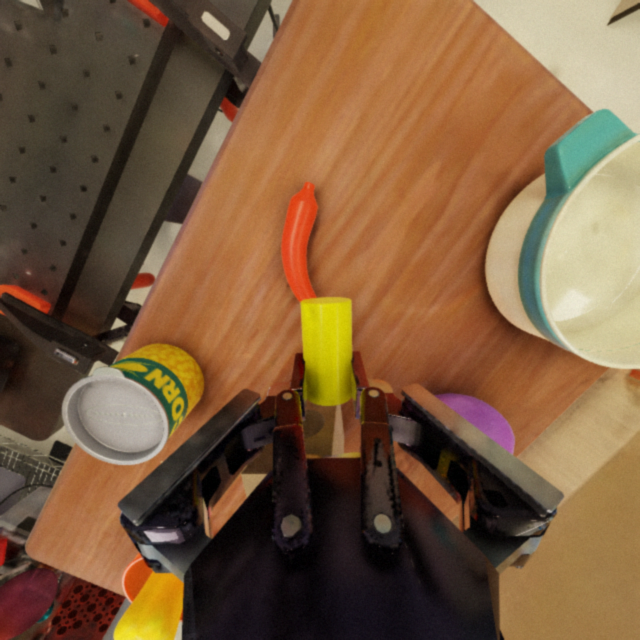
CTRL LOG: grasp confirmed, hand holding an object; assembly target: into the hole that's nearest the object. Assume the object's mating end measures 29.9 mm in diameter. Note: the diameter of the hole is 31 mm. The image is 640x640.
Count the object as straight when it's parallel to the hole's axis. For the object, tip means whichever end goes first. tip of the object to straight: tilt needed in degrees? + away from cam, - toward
+3°

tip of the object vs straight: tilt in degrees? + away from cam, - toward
-3°

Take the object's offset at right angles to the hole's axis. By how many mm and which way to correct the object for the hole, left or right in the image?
20 mm left

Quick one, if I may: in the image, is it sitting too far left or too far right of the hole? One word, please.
right

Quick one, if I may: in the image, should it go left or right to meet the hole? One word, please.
left

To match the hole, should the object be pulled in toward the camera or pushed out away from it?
Pushed out

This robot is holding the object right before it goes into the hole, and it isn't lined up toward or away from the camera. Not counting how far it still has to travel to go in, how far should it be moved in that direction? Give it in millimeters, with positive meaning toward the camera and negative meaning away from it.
-6 mm

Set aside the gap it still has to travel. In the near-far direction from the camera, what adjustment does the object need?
Move it farther from the camera.

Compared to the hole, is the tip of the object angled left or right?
Left.
